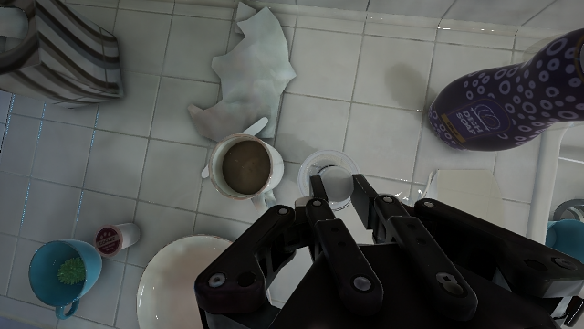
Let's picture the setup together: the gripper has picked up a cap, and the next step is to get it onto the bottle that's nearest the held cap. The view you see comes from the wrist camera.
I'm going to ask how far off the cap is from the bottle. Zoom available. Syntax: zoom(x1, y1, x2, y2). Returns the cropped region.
zoom(280, 140, 380, 240)
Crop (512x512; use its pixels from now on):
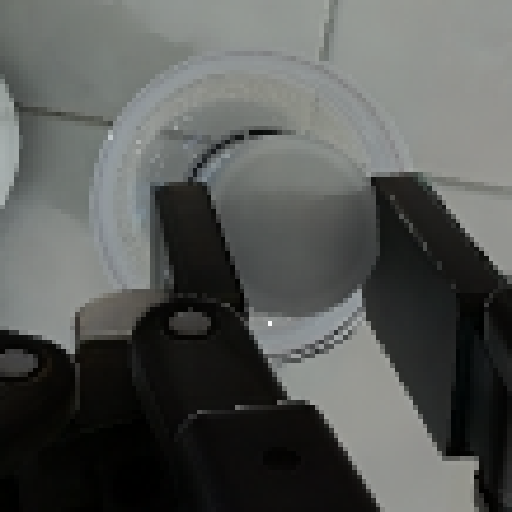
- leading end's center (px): (272, 229)
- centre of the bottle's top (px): (265, 212)
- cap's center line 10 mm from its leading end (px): (287, 225)
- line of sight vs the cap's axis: 12°
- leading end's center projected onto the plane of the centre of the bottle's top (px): (268, 225)
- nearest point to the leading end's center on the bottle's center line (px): (269, 214)
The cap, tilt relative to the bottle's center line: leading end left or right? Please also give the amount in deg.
8° left
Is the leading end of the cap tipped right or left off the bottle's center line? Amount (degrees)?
8° left
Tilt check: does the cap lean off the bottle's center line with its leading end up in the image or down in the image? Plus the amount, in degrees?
5° down
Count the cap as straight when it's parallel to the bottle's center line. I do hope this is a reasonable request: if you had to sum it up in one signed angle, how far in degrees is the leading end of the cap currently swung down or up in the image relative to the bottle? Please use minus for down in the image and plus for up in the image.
-5°
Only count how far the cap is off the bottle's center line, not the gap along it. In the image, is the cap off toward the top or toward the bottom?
Bottom
